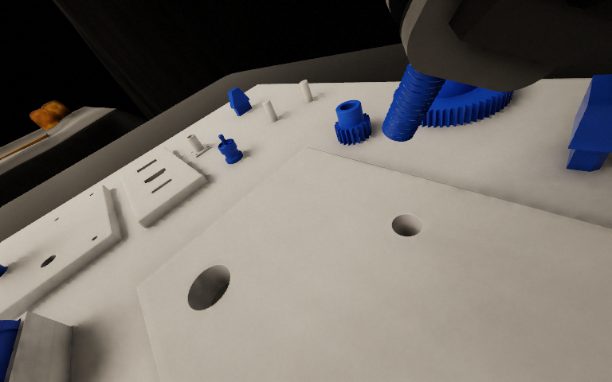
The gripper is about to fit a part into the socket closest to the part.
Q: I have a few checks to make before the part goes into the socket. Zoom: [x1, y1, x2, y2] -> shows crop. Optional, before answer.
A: [280, 70, 510, 300]
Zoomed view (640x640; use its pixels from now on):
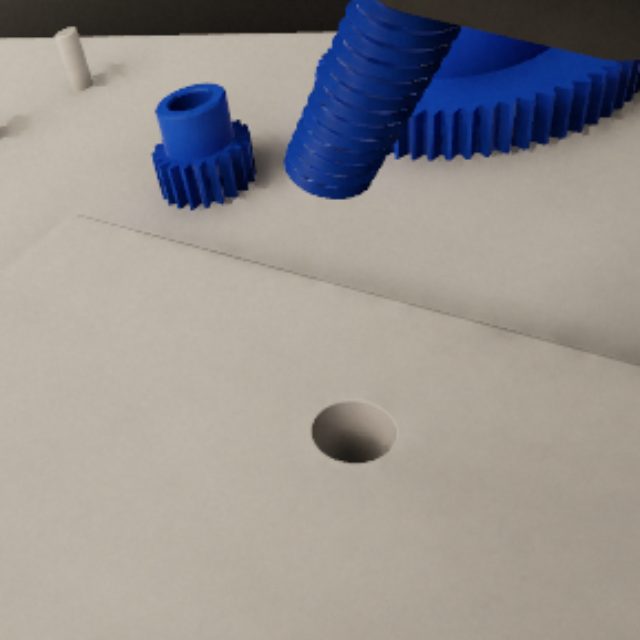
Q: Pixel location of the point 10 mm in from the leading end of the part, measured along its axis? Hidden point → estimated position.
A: [376, 69]
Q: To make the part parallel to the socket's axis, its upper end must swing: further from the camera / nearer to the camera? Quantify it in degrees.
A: 9° further
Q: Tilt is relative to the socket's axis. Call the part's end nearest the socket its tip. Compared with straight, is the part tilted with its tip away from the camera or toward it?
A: It's tilted with its tip away from the camera.
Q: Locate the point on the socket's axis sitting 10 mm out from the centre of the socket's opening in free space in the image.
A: [347, 373]
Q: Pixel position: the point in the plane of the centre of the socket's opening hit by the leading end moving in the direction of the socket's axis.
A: [347, 402]
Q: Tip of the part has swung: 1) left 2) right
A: 1
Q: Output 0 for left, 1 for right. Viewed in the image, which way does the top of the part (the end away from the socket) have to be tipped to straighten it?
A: 0
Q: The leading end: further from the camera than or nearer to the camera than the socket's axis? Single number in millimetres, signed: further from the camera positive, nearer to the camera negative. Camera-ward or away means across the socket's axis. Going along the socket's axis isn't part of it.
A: 4
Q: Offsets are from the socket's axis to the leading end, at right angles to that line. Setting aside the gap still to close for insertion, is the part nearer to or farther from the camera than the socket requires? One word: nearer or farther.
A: farther
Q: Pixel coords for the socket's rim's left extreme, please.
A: [312, 431]
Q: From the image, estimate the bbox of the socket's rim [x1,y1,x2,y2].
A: [312, 401, 395, 461]
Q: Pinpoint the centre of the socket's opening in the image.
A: [352, 430]
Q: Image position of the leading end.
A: [326, 169]
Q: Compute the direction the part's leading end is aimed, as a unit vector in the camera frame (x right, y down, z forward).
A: [-0.07, 0.57, 0.82]
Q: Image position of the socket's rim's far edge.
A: [350, 400]
